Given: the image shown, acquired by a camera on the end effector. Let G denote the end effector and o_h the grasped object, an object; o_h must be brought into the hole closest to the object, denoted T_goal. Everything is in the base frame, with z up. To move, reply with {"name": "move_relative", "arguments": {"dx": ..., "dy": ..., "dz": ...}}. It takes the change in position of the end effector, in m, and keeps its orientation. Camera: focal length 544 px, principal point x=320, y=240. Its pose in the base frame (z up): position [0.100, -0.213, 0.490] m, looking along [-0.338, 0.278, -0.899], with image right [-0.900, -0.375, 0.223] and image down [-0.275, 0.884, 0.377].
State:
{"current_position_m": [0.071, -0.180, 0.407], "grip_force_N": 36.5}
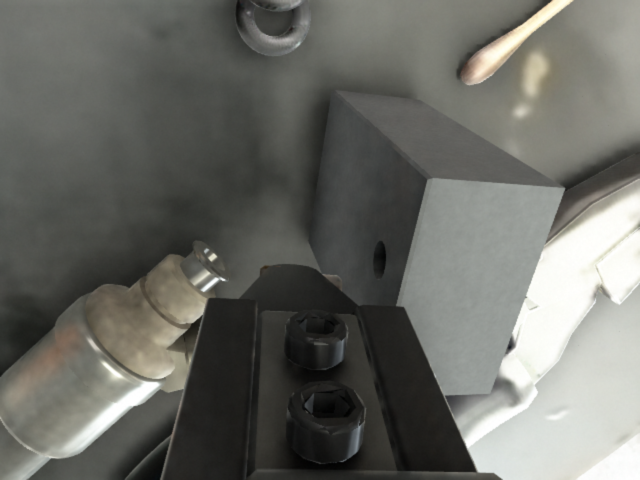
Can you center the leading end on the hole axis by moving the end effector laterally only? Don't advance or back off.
{"name": "move_relative", "arguments": {"dx": 0.002, "dy": -0.008, "dz": 0.007}}
